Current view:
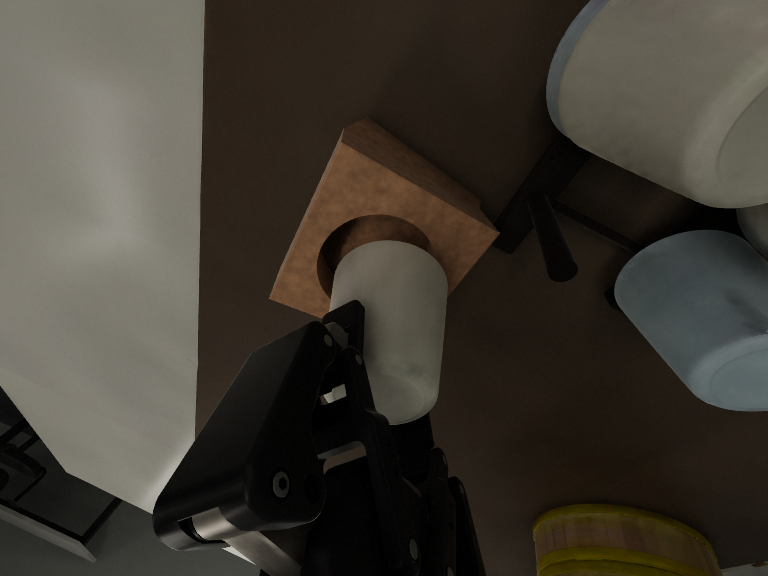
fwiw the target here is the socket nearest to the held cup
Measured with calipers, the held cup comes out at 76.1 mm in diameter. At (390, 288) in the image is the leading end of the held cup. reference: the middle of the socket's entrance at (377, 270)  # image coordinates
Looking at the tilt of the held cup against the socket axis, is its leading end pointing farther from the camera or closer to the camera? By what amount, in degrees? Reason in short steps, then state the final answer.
Leading end at (390, 288)
50 mm back along its center line: (383, 346)
If it were straight, that would be at (397, 340)
The difference has a component of 5.2 px farther from the camera
At about 1.3 px/mm, that's 5.2 / 1.3 = 4.0 mm
Its rear end leans asin(4.0 / 50) = 5° that way, so its leading end points closer to the camera
=> 5 degrees closer
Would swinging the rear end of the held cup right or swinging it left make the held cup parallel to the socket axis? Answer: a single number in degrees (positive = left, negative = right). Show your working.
Leading end at (390, 288)
50 mm back along its center line: (383, 346)
If it were straight, that would be at (397, 340)
The difference has a component of 14.1 px left
At about 1.81 px/mm, that's 14.1 / 1.81 = 7.8 mm
Its rear end leans asin(7.8 / 50) = 9° that way, so its leading end points right
=> -9
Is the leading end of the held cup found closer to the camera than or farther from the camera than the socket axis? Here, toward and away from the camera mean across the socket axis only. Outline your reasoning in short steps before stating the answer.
Leading end at (390, 288), socket at (377, 270)
Gap along the axis ≈ 7.1 mm
Pushed straight in, it lands at (389, 282)
Its miss has a component of 13.1 px farther from the camera
Scale that way ≈ 1.23 px/mm
Offset = 13.1 / 1.23 = 10.7 mm
=> farther
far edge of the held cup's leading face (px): (394, 327)
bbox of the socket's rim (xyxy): [317, 214, 436, 316]
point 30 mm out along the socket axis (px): (379, 297)
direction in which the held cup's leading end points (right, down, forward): [0.09, -0.65, 0.76]
